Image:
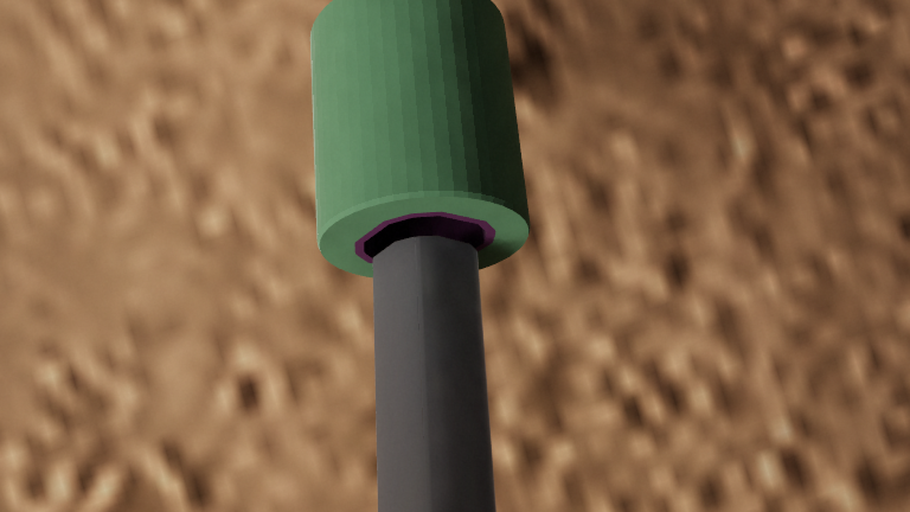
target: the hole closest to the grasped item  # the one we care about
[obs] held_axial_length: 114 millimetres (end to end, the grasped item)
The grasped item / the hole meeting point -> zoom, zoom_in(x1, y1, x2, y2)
zoom_in(200, 82, 630, 512)
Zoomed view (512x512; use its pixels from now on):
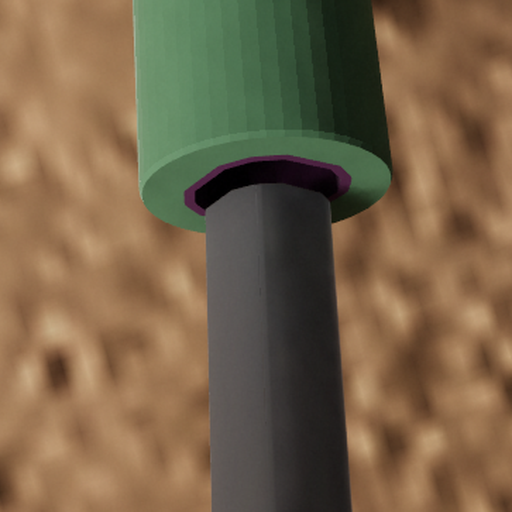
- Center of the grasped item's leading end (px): [267, 211]
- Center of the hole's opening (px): [267, 191]
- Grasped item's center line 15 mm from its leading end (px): [274, 357]
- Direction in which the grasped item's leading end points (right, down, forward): [-0.06, -0.91, 0.42]
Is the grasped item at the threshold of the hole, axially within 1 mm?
Yes
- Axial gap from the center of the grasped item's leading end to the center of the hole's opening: 0.8 mm
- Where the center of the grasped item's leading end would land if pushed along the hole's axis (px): [266, 204]
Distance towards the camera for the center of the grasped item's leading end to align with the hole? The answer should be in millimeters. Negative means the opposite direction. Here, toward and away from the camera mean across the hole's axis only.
3.1
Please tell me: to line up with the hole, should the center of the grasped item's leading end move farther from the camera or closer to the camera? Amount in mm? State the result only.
3.1 mm closer
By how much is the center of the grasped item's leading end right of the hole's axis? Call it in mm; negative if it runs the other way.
-0.2
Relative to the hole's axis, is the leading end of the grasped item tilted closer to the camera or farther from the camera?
Farther
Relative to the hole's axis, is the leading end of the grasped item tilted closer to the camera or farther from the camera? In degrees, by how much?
3° farther
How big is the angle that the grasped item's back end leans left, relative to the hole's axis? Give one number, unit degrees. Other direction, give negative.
2
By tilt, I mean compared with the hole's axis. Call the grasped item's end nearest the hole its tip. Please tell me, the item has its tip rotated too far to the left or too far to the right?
Too far to the right.
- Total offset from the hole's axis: 3.2 mm
